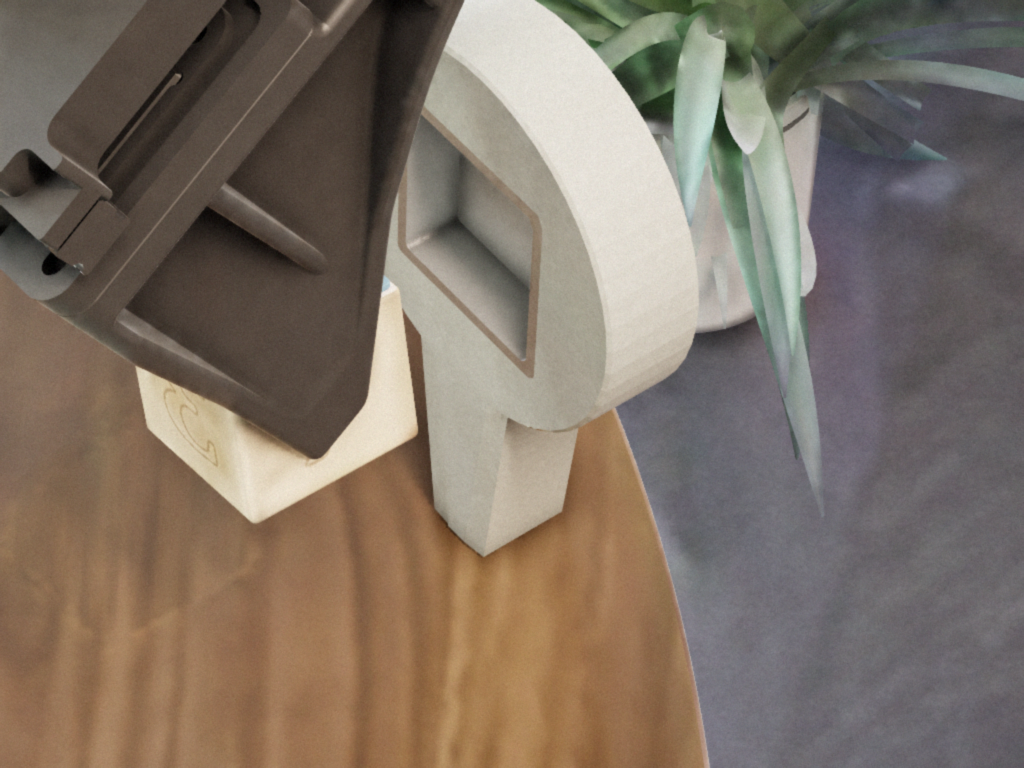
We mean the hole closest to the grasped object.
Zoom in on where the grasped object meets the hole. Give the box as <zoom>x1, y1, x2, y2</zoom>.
<zoom>0, 20, 620, 640</zoom>
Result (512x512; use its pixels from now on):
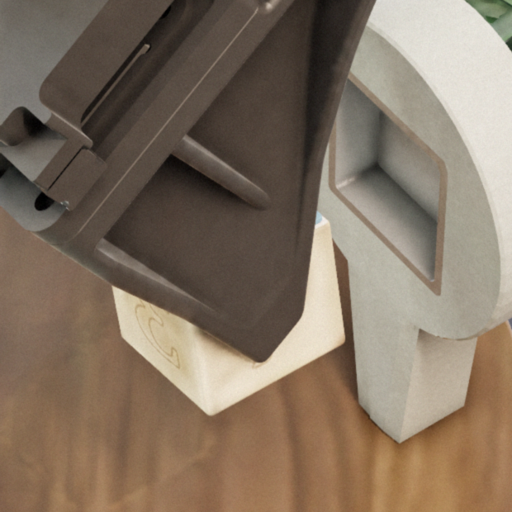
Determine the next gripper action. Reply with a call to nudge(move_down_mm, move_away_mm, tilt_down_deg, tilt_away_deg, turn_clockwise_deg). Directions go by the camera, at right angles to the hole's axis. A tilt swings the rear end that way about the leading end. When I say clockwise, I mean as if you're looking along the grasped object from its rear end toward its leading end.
nudge(-2.3, -1.9, 0, -1, 10)
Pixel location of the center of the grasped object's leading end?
(291, 241)
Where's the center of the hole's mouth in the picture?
(386, 177)
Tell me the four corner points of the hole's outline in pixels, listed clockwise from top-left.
(337, 68), (440, 162), (433, 284), (334, 190)
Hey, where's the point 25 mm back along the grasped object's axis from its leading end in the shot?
(178, 303)
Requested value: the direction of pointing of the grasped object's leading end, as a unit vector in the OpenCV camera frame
[0.79, -0.44, 0.43]
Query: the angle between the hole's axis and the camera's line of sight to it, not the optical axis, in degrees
63°
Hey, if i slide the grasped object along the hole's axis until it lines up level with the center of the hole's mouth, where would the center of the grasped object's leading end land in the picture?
(387, 190)
